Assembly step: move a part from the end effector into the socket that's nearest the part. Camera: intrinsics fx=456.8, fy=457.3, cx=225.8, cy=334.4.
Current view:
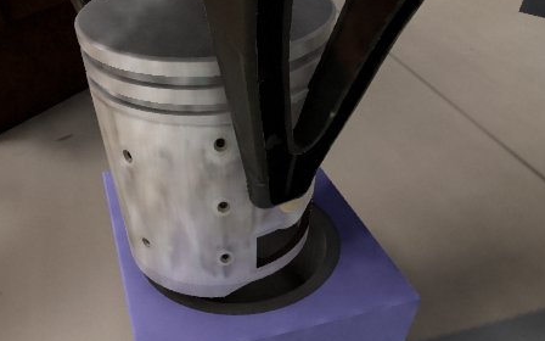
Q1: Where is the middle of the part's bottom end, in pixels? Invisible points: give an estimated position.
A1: (218, 233)
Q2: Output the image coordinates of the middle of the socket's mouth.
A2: (238, 239)
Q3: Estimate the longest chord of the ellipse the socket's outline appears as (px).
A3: 175
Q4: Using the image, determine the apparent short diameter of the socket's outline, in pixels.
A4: 113
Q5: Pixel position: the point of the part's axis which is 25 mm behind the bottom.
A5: (213, 158)
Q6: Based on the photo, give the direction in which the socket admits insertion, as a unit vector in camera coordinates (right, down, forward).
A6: [0.05, 0.63, 0.77]
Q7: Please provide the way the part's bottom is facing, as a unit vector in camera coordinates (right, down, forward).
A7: [0.03, 0.63, 0.78]
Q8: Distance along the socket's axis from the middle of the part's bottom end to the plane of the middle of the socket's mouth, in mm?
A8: 4 mm
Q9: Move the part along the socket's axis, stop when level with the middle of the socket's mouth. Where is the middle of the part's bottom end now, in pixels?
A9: (219, 243)
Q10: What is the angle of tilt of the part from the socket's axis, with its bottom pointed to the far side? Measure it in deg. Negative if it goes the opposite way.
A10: 0
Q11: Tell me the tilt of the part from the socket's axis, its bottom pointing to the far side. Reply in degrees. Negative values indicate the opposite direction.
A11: 0
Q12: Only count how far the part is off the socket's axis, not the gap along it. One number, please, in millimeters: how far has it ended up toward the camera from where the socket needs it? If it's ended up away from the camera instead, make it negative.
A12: +1 mm
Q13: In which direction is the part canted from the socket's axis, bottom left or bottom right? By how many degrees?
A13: 1 degree left
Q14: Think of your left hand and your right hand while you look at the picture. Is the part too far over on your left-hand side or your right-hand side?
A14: It's too far over on the left-hand side.
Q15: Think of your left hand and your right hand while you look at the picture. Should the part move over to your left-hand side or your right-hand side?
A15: It should move over to the right-hand side.
